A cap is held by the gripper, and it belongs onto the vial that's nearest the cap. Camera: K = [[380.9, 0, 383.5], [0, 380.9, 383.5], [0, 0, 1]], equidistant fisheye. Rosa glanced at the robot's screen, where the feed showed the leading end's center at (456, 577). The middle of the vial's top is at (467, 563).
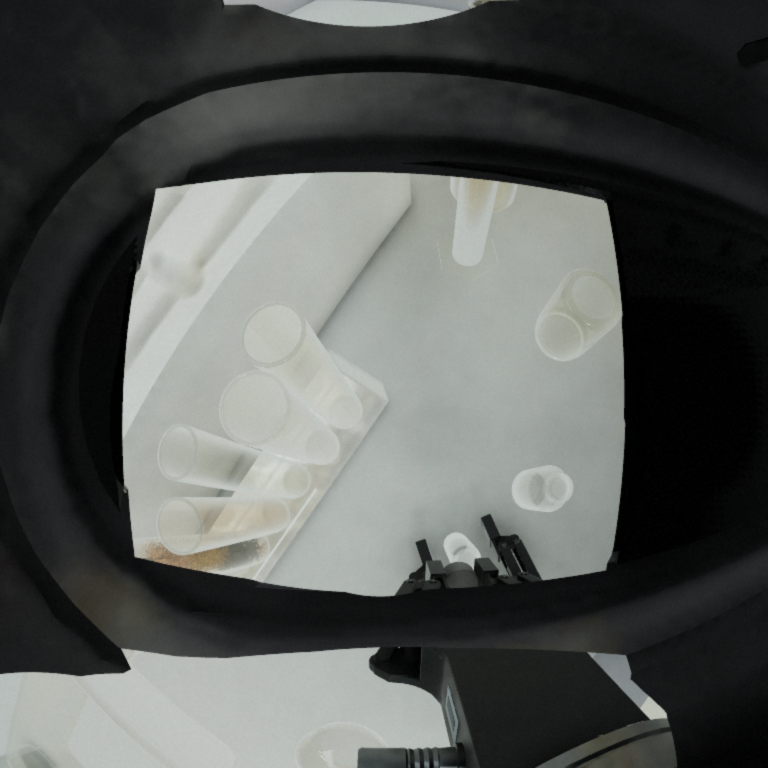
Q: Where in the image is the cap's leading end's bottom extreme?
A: (455, 593)
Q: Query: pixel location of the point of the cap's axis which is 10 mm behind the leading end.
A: (459, 585)
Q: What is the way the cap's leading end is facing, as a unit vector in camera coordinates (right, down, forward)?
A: [-0.01, 0.05, 1.00]
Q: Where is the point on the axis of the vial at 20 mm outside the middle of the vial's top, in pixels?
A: (472, 569)
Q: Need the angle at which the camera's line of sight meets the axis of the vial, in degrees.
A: 14
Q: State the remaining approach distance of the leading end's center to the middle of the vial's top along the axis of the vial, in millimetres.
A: Can't tell exactly from nearly end-on: roughly 7 to 32 mm. A look from the side would settle it.
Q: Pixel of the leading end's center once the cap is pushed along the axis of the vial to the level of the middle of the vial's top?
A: (452, 567)
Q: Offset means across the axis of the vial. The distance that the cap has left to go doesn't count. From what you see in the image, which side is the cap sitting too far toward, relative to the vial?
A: The left
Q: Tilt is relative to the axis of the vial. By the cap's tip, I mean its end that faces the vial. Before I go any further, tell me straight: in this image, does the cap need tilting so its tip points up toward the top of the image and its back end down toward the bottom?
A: No
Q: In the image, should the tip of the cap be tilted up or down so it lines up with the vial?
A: down
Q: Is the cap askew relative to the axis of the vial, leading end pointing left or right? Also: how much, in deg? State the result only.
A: 6° left
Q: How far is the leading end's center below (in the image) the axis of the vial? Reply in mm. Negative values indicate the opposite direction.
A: 2.4
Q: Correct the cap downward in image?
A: No
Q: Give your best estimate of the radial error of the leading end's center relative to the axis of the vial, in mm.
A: 10.1
